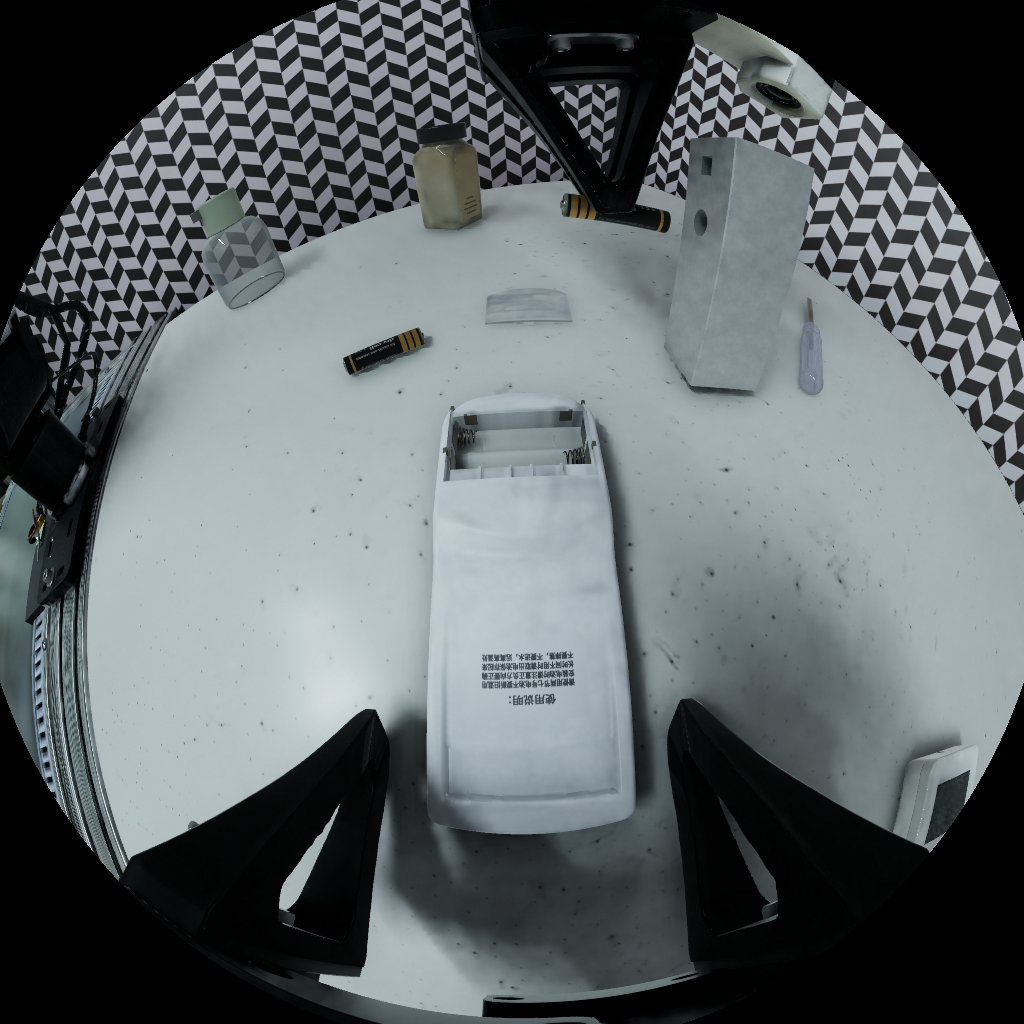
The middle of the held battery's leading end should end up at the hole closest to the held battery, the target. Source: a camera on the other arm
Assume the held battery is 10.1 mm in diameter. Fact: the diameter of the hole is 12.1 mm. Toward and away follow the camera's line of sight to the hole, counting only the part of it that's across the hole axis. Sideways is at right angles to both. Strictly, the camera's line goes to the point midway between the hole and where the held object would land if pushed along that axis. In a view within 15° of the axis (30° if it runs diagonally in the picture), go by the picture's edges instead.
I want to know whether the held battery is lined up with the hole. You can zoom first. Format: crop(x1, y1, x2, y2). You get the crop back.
crop(610, 160, 750, 300)
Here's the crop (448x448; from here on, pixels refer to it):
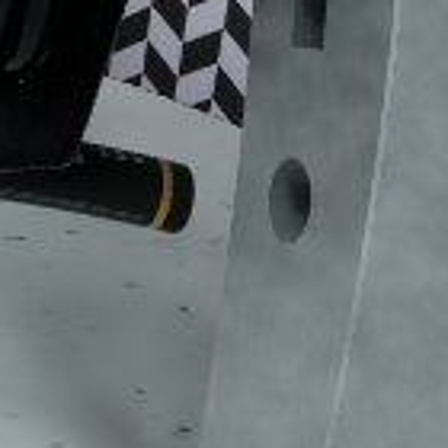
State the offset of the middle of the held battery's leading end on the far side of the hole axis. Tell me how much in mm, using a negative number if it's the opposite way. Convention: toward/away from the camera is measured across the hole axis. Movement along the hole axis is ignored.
1.2
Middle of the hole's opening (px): (289,200)
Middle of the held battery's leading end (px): (185,200)
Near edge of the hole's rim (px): (311,204)
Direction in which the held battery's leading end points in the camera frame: [1.00, 0.02, 0.03]
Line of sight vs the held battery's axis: 68 deg
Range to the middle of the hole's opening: 17.3 cm
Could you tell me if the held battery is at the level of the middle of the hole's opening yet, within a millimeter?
No
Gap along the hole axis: 14.1 mm
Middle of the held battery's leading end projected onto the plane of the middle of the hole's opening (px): (283,218)
